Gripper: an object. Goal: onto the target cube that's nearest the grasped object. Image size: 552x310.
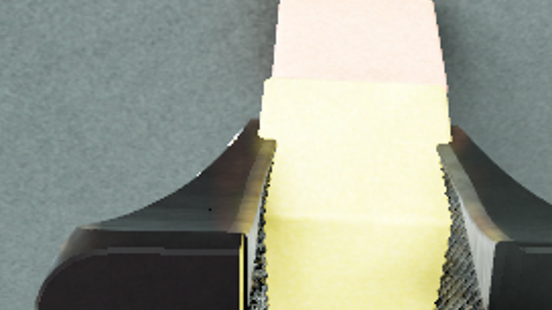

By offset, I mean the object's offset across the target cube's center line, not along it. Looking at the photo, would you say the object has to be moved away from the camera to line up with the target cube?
Yes
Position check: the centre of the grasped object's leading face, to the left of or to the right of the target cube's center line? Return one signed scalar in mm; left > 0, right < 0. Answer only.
0.0
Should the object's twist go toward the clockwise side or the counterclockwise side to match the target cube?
clockwise
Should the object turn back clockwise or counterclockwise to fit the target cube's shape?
clockwise
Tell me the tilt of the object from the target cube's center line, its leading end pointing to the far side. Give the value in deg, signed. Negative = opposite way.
-6
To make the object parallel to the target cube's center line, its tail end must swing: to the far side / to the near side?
Near side
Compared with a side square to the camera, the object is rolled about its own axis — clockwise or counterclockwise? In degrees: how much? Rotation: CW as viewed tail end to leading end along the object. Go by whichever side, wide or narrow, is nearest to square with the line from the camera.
3° clockwise
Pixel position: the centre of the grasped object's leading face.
(351,142)
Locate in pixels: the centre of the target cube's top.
(351,149)
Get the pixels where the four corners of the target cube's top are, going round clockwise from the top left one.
(274,72), (448,89), (420,218), (260,204)
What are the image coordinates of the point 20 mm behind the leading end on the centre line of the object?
(350,220)
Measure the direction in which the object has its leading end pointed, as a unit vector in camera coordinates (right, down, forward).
[-0.01, -0.60, 0.80]
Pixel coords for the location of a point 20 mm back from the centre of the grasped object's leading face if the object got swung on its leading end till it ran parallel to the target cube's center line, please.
(351,212)
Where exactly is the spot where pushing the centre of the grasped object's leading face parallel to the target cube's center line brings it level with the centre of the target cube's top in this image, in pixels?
(350,133)
